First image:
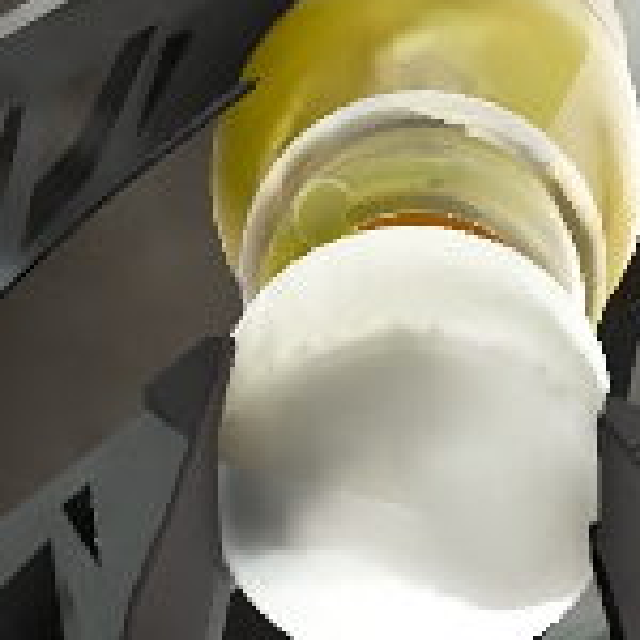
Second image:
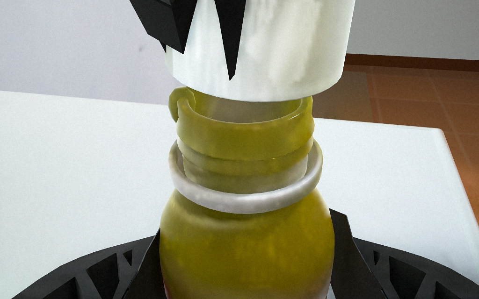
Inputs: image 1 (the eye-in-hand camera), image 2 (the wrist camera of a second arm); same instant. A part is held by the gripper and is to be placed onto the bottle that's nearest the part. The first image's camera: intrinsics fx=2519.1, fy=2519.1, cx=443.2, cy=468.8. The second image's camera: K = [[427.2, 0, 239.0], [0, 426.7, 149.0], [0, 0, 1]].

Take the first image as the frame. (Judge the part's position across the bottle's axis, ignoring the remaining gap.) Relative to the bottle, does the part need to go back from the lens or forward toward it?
Forward toward the lens, 3 mm.
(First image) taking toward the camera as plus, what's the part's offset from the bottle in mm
-3 mm
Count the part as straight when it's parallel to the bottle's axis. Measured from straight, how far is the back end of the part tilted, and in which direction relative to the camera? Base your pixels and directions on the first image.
3°, away from the camera
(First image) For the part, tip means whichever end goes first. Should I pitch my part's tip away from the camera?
Yes.
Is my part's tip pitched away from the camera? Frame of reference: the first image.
No.
